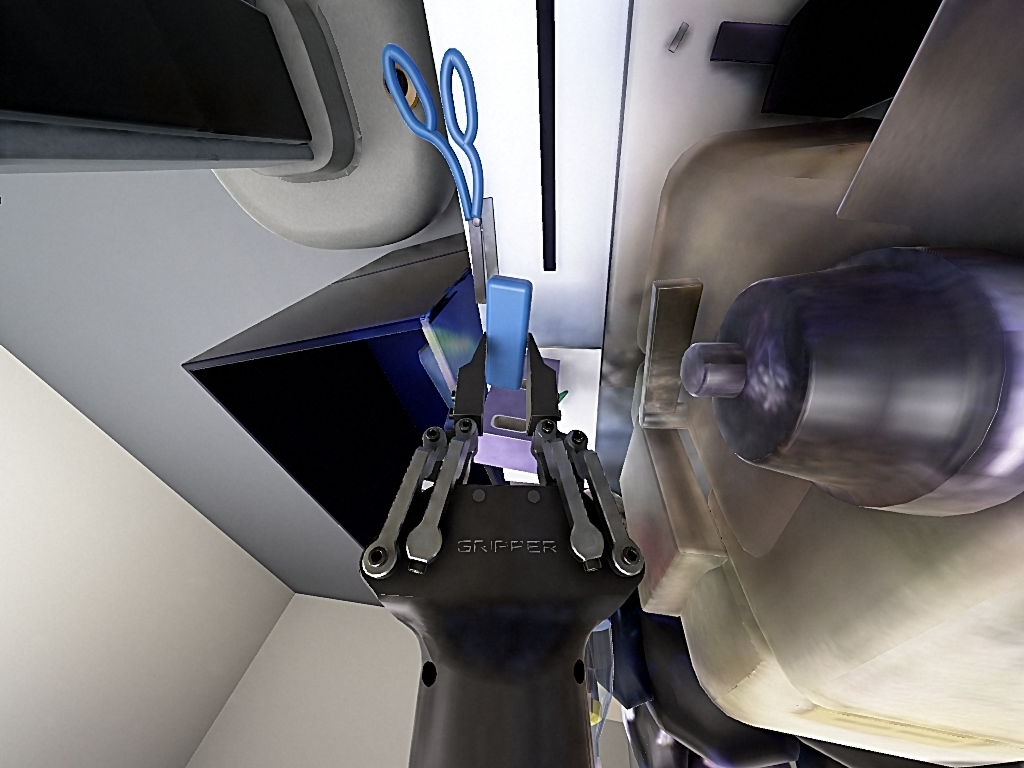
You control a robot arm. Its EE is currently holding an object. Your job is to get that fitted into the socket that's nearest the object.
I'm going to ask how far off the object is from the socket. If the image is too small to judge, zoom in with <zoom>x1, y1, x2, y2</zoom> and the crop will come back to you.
<zoom>410, 220, 650, 460</zoom>
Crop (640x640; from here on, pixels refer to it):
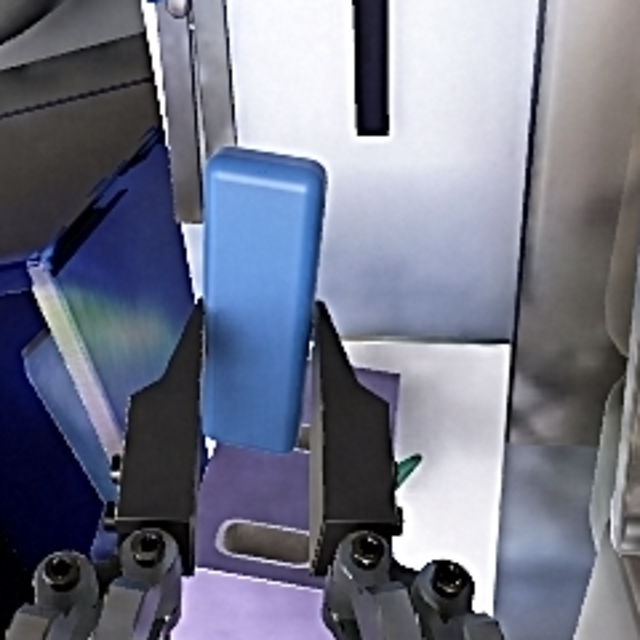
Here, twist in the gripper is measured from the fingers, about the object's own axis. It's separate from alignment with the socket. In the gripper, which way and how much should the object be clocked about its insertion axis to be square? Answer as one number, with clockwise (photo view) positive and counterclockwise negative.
-13°
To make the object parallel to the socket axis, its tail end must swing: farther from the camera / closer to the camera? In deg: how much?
farther, 2 deg
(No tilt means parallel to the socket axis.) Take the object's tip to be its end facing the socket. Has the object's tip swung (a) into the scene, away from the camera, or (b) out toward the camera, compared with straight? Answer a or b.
a
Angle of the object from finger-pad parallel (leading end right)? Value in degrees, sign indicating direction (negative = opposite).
0
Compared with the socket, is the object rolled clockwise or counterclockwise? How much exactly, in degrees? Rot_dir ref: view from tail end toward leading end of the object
clockwise, 2 deg
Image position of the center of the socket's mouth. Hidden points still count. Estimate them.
x=268, y=543
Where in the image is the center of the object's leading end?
x=251, y=440
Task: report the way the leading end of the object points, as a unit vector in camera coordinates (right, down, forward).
[-0.06, 0.78, 0.63]
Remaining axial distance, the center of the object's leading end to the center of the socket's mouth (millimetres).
33 mm
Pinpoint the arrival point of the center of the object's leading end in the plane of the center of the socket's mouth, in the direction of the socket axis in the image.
x=242, y=541
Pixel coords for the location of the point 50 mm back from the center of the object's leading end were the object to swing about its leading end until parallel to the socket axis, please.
x=269, y=243
